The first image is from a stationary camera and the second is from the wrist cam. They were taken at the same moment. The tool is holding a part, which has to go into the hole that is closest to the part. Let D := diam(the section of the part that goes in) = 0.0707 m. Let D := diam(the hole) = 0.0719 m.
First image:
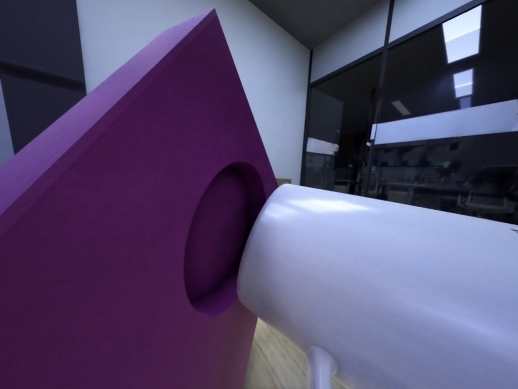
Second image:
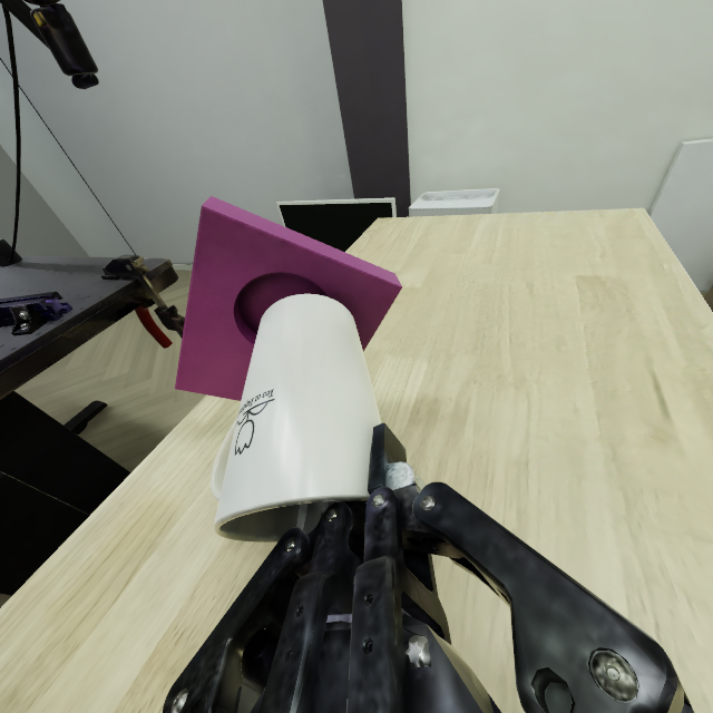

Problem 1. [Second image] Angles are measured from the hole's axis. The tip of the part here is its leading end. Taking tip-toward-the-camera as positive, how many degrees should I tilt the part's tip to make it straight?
-11.2 degrees
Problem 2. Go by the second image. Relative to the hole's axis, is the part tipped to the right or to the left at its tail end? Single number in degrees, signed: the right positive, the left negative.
-0.6
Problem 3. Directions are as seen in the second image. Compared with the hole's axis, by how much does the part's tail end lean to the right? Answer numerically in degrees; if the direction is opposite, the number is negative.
-0.6
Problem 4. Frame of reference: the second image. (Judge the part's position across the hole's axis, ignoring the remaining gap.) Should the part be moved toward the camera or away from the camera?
toward the camera
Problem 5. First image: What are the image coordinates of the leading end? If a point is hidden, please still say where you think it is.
[268, 237]
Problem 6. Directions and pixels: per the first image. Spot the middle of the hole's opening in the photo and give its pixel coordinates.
[241, 232]
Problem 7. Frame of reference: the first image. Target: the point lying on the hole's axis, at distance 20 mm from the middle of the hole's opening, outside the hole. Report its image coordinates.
[279, 240]
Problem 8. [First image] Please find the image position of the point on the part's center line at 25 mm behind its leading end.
[310, 256]
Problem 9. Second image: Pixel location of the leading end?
[309, 328]
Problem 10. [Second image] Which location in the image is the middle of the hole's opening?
[285, 317]
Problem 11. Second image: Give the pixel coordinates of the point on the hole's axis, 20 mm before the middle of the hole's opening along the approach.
[284, 333]
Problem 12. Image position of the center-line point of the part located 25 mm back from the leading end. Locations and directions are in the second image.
[309, 354]
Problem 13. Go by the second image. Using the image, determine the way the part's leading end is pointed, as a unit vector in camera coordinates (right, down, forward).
[-0.10, -0.78, 0.62]
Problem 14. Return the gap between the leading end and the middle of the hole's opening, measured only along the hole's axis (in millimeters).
9.5
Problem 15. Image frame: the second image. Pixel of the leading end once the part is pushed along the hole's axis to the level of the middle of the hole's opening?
[309, 321]
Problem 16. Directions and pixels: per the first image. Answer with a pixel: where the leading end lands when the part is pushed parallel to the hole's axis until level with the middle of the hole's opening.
[254, 234]
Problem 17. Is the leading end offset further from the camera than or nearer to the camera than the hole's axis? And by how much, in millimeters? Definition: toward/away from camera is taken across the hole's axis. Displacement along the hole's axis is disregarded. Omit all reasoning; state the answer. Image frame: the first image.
17.9 mm further
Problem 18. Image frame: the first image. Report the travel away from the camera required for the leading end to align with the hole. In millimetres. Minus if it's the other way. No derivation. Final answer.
-17.9
